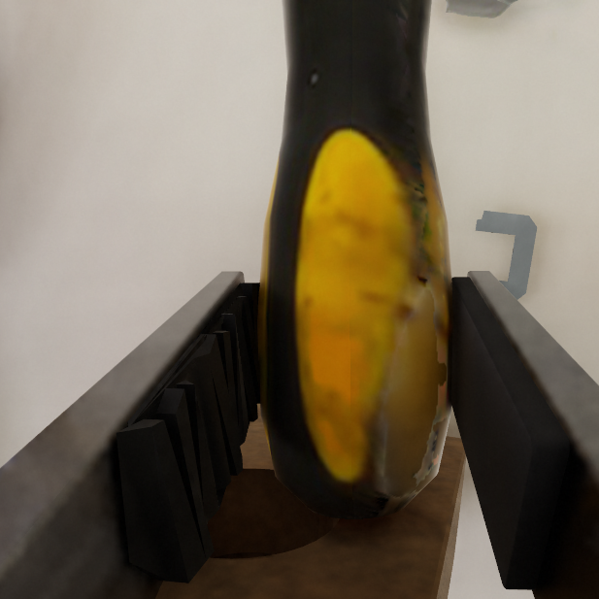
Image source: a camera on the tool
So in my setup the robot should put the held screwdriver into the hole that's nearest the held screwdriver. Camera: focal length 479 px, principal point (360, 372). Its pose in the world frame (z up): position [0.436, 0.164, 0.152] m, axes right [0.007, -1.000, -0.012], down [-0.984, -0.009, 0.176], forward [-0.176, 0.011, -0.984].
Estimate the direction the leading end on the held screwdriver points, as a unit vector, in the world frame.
[-0.99, 0.00, 0.13]
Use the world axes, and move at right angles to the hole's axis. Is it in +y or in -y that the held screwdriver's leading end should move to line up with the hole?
+y
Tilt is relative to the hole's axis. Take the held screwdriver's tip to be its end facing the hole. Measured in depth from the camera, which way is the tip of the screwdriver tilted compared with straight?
Toward the camera
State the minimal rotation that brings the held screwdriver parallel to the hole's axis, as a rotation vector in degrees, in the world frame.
[-1, -7, -4]
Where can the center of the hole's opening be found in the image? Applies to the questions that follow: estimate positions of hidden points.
(245, 504)
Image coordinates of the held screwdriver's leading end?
(355, 507)
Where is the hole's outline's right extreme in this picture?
(342, 507)
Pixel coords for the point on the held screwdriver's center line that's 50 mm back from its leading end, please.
(359, 225)
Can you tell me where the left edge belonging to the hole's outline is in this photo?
(145, 502)
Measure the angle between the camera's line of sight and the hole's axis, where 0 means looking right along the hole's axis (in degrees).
64 deg
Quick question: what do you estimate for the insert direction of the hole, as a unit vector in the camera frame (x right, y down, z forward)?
[-0.08, 0.98, 0.18]
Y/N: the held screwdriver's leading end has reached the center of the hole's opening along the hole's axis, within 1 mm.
Yes
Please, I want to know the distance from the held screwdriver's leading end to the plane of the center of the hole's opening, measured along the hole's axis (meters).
0.0008 m
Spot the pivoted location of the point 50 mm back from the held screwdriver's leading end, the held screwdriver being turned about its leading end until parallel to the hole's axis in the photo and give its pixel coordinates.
(378, 219)
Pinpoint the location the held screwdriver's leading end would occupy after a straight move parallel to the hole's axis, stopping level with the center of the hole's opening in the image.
(355, 511)
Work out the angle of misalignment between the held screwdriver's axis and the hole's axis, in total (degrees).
8 deg
